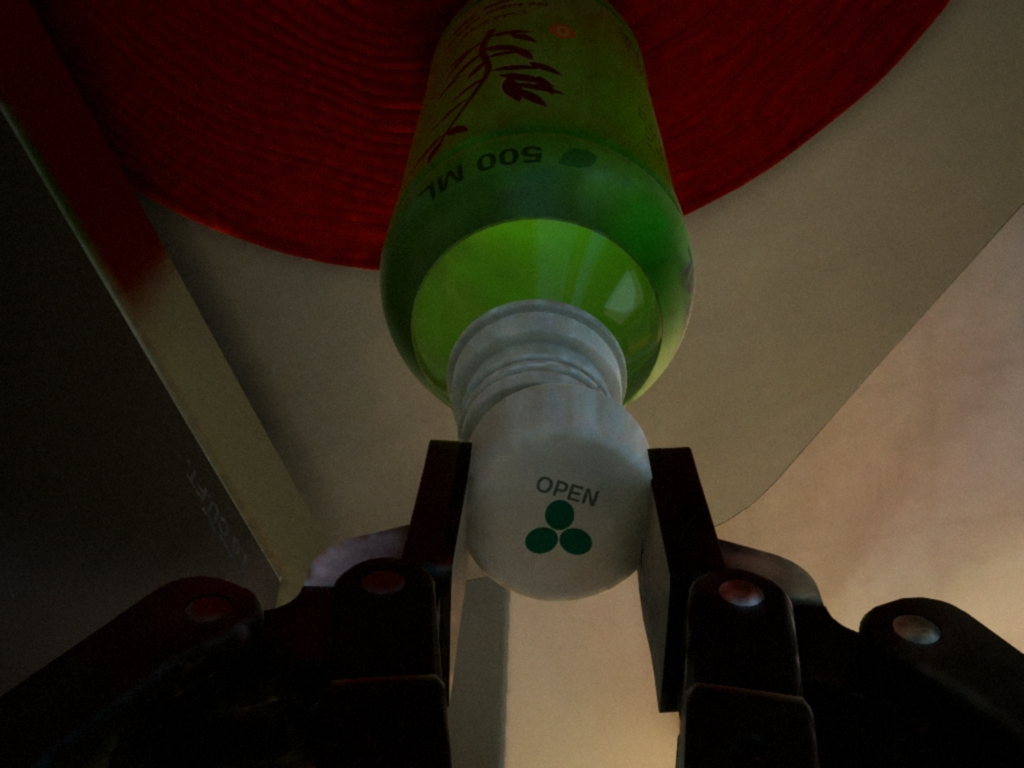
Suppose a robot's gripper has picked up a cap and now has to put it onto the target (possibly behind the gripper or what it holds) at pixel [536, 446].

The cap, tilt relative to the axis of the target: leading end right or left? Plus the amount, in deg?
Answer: 0°
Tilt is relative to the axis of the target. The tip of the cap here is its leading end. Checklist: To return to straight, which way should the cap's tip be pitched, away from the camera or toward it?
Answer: The tip should be pitched 10° toward the camera.
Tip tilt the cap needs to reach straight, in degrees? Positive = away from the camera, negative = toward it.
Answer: -10°
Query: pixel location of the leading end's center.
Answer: [557, 466]
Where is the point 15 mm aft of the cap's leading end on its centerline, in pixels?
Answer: [558, 511]
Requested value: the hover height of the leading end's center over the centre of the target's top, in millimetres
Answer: 5.4 mm
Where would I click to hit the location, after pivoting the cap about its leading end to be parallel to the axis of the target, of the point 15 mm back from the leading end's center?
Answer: [559, 526]
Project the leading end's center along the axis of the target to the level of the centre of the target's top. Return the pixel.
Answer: [557, 446]
